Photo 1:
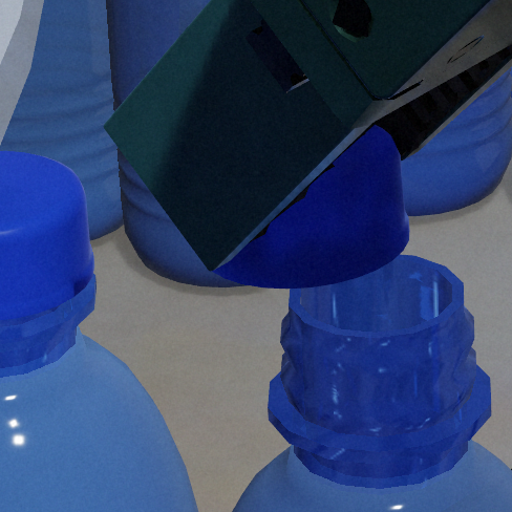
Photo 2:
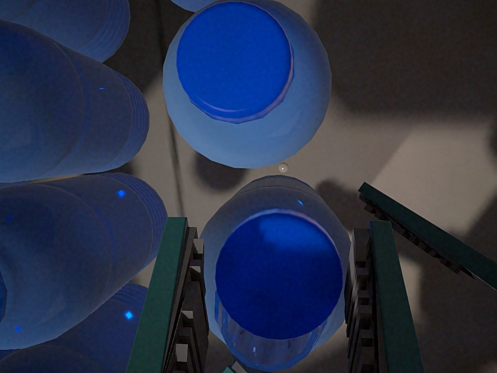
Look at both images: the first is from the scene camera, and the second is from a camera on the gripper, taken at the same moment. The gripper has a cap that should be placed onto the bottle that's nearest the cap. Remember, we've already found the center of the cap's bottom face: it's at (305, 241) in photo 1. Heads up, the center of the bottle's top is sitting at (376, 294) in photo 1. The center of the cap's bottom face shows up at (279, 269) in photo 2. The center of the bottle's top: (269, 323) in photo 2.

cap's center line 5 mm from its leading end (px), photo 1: (301, 209)
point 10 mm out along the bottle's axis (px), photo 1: (374, 228)
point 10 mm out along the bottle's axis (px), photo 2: (268, 336)
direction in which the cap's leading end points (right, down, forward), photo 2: [0.06, 0.01, 1.00]
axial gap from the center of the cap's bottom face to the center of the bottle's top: 2.8 mm
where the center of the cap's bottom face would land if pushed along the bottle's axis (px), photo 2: (279, 266)
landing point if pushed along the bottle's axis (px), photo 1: (305, 259)
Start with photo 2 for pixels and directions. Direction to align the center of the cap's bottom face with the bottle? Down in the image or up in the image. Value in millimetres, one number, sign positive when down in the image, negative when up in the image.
14.1
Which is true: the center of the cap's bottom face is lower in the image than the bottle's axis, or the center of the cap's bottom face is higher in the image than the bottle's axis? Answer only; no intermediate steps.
higher
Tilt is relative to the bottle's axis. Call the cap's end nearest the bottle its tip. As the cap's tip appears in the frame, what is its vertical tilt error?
Tip tilted down
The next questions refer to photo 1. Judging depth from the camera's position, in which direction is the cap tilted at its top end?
Away from the camera's position
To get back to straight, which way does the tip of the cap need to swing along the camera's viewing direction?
Away from the camera
